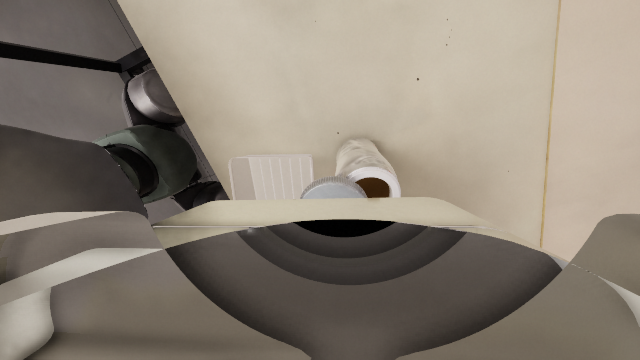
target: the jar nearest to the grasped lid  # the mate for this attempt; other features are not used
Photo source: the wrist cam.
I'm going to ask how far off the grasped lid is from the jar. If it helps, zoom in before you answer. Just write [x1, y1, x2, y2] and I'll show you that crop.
[280, 110, 470, 300]
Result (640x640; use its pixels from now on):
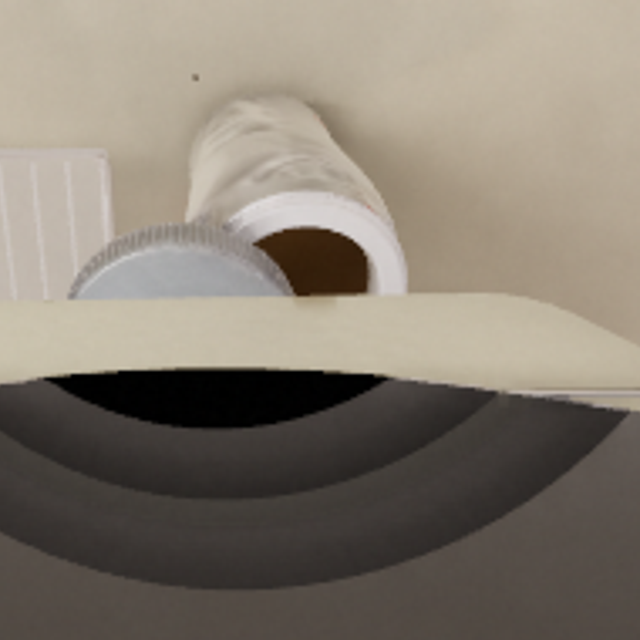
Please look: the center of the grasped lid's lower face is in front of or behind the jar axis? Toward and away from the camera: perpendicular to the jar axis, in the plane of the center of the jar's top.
Behind
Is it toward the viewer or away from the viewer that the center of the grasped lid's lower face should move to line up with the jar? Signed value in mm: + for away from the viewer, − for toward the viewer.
-2.5
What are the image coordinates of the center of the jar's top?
(300, 299)
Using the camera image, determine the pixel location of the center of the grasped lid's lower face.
(180, 327)
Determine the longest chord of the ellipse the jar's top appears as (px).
209 px
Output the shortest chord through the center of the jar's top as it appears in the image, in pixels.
179 px
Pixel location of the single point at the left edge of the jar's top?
(198, 308)
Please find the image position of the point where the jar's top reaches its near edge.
(294, 203)
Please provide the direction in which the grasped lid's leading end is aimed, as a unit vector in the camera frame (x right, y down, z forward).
[0.09, -0.43, 0.90]
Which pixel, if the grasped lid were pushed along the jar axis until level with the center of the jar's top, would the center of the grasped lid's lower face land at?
(181, 319)
